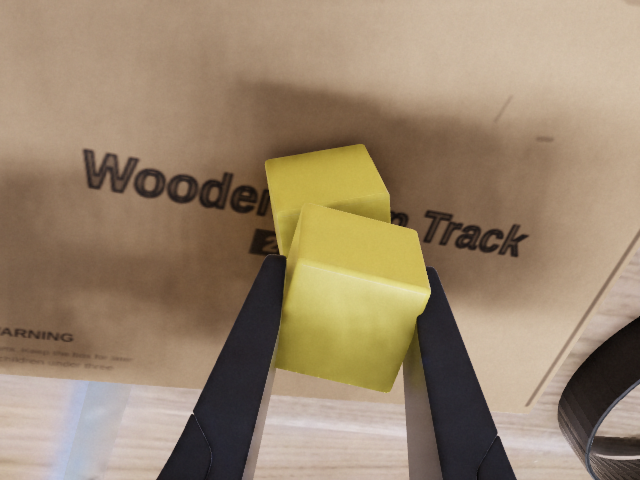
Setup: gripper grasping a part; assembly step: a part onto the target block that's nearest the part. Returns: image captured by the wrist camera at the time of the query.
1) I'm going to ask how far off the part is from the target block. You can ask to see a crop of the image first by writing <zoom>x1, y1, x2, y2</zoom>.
<zoom>200, 180, 500, 480</zoom>
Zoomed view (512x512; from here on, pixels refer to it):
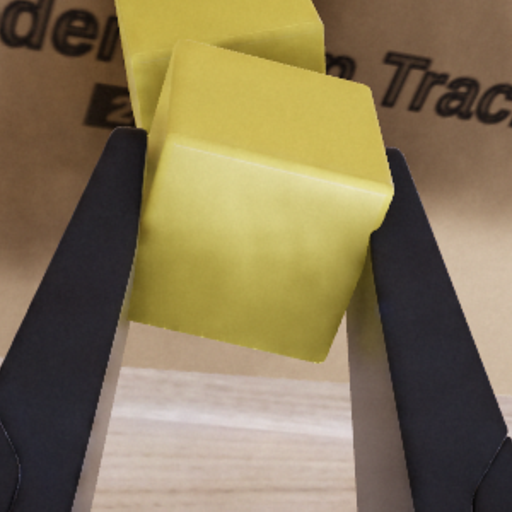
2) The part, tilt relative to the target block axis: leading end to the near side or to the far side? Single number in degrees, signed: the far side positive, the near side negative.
+11
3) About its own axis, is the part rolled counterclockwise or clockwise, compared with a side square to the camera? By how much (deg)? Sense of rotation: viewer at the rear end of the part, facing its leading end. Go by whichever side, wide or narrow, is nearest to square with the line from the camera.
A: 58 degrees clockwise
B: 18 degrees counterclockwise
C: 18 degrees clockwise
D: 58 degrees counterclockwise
C
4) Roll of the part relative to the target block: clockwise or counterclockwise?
clockwise
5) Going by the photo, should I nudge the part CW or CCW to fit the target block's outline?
Nudge it 21° CCW.
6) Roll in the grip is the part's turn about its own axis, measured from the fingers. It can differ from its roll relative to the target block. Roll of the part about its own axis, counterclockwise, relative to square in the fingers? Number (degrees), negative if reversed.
-11
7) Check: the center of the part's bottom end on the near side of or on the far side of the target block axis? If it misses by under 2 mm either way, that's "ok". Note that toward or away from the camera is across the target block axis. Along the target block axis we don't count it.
ok
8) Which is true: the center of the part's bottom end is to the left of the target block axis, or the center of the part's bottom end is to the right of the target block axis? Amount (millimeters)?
right, 0.2 mm
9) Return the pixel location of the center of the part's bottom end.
[247, 144]
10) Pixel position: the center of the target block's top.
[236, 119]
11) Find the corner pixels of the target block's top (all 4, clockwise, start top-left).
[130, 57], [326, 22], [331, 175], [153, 208]
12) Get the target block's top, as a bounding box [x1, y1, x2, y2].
[130, 22, 331, 208]
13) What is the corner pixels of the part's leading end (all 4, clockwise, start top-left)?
[177, 34], [372, 83], [311, 244], [129, 201]
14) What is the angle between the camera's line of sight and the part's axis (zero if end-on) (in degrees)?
30 degrees
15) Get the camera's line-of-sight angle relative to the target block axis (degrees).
38 degrees
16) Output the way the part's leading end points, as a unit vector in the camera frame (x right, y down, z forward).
[0.02, -0.46, 0.89]
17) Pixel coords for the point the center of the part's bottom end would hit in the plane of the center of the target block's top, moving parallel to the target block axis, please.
[237, 116]
